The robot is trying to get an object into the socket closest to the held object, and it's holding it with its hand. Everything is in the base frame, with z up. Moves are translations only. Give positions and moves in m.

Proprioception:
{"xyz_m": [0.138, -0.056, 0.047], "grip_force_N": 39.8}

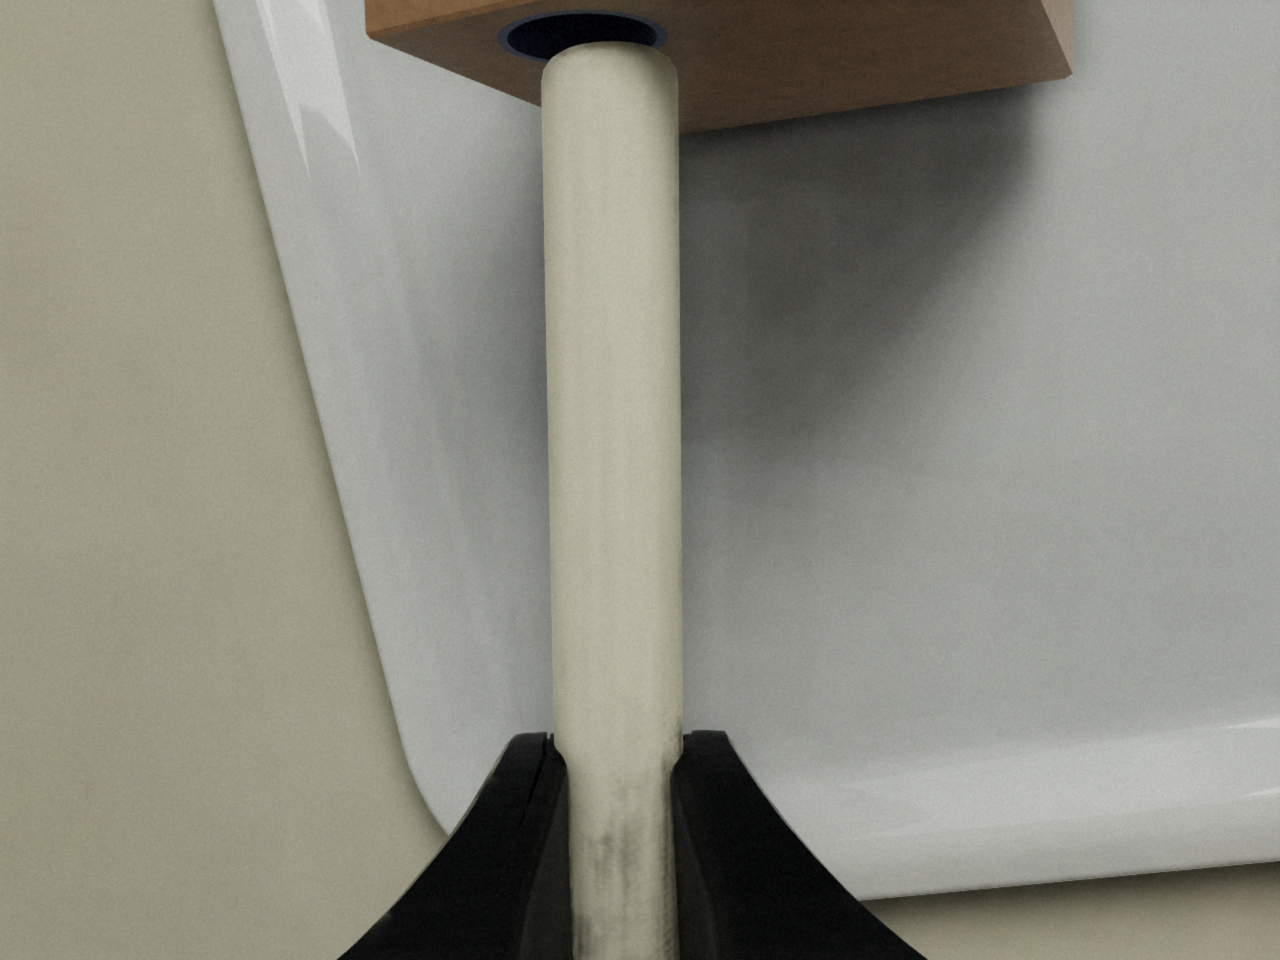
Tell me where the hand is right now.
[0.138, -0.056, 0.047]
